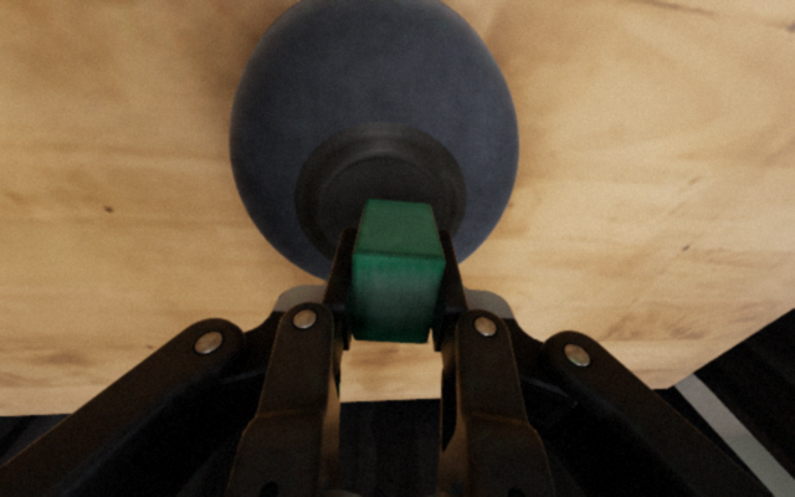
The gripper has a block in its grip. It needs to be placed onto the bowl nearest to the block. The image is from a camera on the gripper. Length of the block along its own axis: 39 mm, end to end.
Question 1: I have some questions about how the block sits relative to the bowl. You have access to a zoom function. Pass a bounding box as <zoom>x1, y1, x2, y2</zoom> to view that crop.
<zoom>250, 140, 510, 400</zoom>
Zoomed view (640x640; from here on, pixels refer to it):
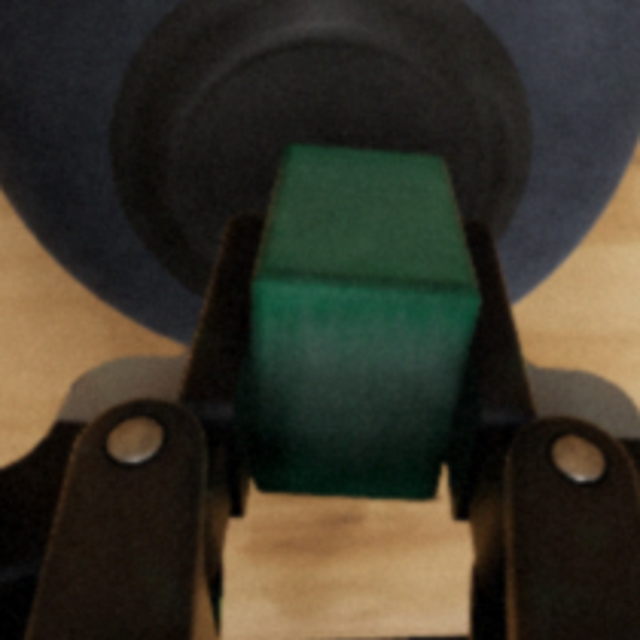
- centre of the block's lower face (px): (356, 243)
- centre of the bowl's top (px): (327, 185)
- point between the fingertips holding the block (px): (357, 263)
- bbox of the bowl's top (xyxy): [145, 5, 501, 314]
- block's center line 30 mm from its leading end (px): (355, 359)
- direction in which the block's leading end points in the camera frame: [-0.01, -0.54, 0.84]
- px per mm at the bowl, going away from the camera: 4.6
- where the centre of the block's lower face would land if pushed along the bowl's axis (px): (349, 193)
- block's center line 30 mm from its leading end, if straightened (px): (372, 374)

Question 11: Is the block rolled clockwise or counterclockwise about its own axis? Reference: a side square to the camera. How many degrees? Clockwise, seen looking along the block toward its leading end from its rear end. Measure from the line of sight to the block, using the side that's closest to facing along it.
clockwise, 4 deg

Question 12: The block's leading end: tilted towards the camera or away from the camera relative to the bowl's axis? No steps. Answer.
away

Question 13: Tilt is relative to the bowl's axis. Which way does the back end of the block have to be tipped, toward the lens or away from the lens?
Away from the lens

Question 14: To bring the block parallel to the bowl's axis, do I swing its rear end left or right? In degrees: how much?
right, 4 deg

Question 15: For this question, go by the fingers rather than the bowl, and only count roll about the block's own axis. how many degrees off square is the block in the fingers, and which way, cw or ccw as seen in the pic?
2° cw

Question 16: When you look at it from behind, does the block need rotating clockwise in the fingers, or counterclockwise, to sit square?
counterclockwise

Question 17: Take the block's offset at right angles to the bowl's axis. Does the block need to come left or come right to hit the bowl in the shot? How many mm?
Left, 4 mm

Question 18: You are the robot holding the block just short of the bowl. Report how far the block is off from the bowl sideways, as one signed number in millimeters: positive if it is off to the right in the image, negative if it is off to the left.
+4 mm
